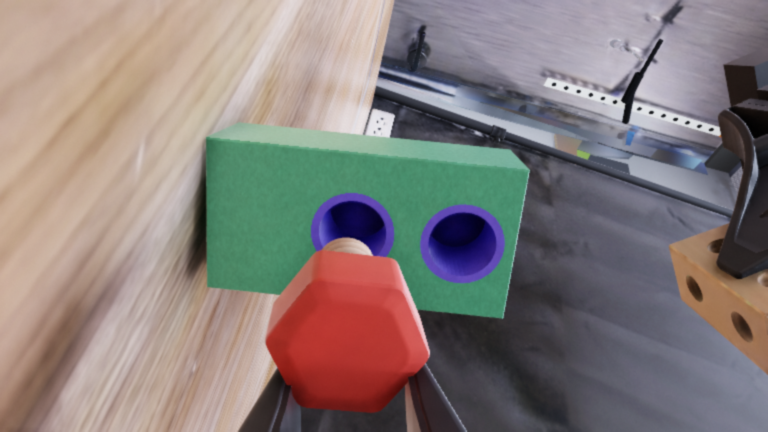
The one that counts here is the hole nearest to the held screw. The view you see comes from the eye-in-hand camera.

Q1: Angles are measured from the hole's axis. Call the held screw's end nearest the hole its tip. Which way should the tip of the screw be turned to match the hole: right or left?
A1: Right
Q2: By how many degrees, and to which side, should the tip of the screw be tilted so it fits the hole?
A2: 7° to the right
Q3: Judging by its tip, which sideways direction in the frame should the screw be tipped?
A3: Right
